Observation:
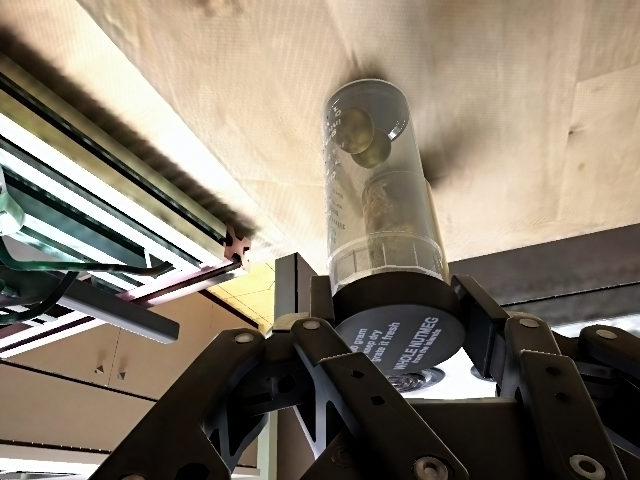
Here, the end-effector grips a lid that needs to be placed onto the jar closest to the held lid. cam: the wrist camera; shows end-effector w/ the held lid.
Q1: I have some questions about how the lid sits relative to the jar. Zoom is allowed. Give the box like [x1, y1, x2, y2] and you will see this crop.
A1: [270, 130, 520, 380]
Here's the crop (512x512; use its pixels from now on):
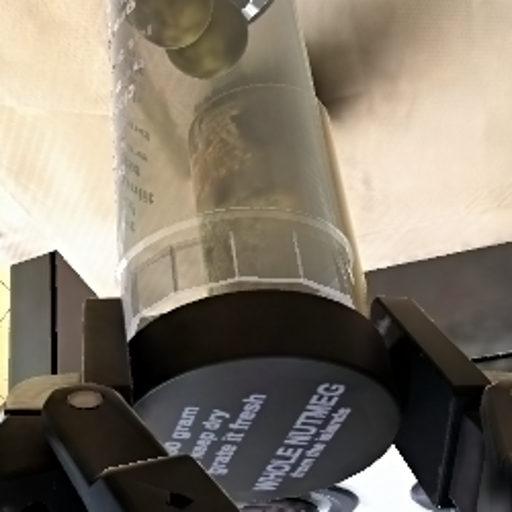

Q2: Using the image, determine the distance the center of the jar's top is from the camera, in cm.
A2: 16.9 cm

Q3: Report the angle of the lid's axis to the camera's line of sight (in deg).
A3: 57

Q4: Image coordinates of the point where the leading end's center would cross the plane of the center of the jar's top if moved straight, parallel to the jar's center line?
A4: (243, 333)

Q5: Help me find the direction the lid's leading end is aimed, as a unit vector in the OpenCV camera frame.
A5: [0.00, -0.73, 0.69]

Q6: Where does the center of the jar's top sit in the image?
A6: (241, 332)

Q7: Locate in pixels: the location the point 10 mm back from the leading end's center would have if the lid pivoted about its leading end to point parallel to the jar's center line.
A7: (256, 426)

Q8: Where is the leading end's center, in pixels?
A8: (249, 374)

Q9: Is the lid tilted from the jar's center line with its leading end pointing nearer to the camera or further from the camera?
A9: Further

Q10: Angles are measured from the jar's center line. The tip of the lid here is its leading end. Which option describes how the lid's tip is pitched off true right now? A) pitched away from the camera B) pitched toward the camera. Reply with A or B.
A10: A
